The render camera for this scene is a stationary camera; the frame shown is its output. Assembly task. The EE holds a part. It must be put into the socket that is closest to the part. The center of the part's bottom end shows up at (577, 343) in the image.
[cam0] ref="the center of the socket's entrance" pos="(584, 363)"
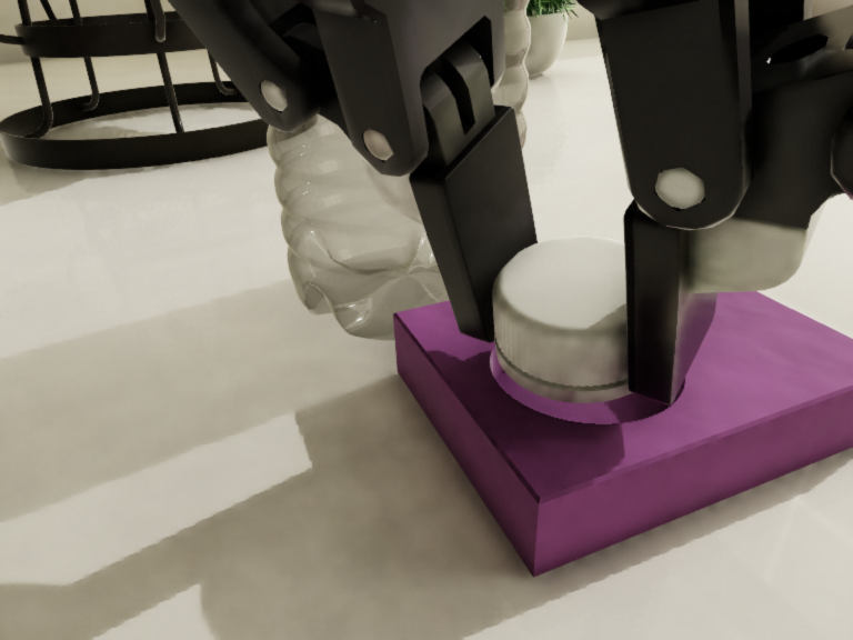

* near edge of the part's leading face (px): (571, 403)

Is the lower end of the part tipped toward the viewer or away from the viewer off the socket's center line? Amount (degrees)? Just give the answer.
10.1° away

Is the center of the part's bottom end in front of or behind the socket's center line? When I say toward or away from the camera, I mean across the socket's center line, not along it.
in front
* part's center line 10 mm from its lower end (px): (578, 300)
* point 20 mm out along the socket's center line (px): (594, 269)
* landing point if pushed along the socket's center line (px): (574, 368)
